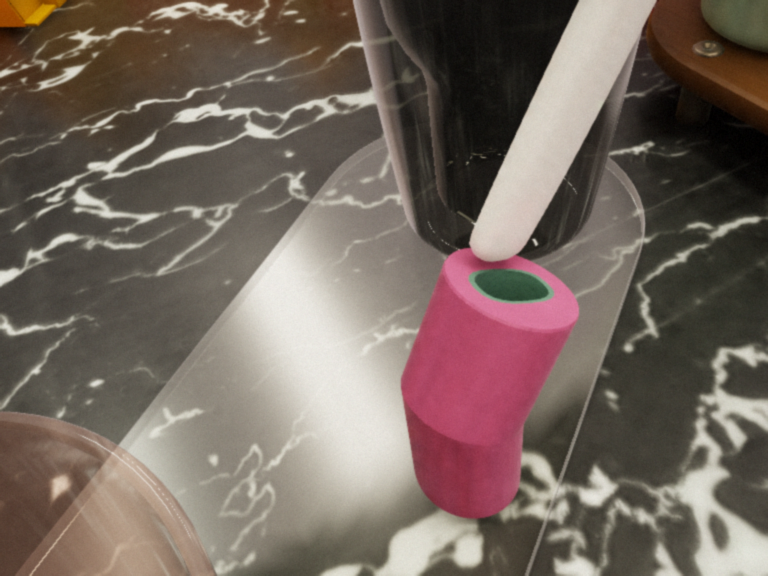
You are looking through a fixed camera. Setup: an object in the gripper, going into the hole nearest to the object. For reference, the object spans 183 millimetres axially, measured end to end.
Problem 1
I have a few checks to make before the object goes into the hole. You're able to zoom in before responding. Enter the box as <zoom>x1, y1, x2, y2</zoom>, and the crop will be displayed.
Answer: <zoom>340, 0, 700, 360</zoom>
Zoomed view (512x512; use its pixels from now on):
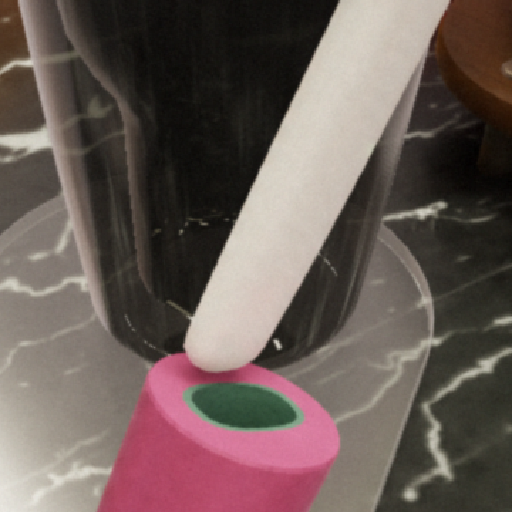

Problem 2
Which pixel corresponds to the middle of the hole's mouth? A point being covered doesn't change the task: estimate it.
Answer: (244, 406)

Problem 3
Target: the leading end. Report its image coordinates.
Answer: (211, 368)

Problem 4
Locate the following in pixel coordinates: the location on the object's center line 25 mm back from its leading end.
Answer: (286, 218)

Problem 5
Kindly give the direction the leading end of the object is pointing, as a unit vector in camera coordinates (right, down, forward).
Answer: [-0.31, 0.77, 0.55]

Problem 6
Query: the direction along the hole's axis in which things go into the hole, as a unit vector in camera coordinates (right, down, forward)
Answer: [-0.27, 0.81, 0.51]

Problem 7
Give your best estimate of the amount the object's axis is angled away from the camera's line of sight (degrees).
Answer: 61.8

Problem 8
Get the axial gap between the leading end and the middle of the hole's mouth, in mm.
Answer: 1.5

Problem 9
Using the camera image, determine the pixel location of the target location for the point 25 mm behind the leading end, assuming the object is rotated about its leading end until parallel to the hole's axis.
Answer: (275, 211)

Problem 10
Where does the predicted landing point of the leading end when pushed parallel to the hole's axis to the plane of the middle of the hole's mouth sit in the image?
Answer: (207, 377)

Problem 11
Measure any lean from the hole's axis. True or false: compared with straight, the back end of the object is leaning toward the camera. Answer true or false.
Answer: true

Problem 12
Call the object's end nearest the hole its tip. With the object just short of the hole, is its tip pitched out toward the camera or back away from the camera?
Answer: Back away from the camera

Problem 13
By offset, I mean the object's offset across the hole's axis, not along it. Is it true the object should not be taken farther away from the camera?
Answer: Yes

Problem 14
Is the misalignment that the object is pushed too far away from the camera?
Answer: Yes

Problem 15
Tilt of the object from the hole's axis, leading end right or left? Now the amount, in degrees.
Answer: 3.7° left
